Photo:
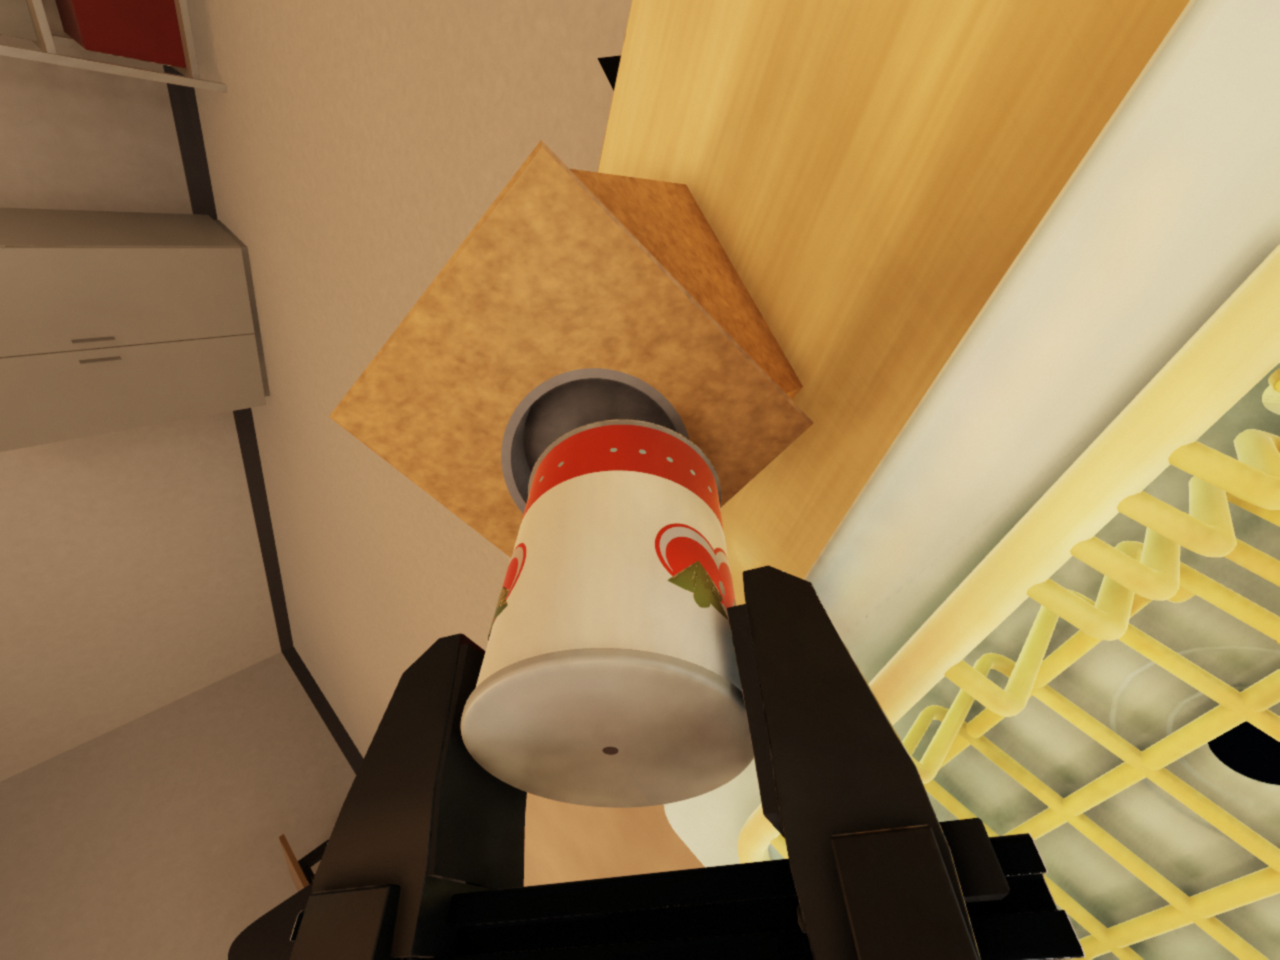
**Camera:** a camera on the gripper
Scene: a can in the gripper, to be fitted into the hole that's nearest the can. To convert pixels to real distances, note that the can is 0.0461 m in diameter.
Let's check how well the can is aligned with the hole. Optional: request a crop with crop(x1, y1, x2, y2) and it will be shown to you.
crop(410, 260, 1050, 900)
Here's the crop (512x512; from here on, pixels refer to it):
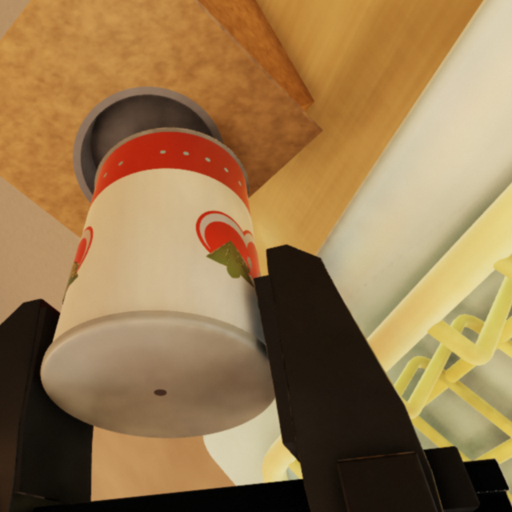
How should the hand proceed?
Swing the can's tail end 17° to the near side, pivoting on its leading end. Shift the can 8.4 mm left and 0.8 mm to the near side. Then push it straight in.
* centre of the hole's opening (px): (149, 163)
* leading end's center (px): (171, 192)
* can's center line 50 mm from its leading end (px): (162, 346)
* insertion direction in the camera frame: [0.00, -0.36, 0.93]
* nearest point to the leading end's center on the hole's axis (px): (144, 186)
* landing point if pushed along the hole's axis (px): (173, 168)
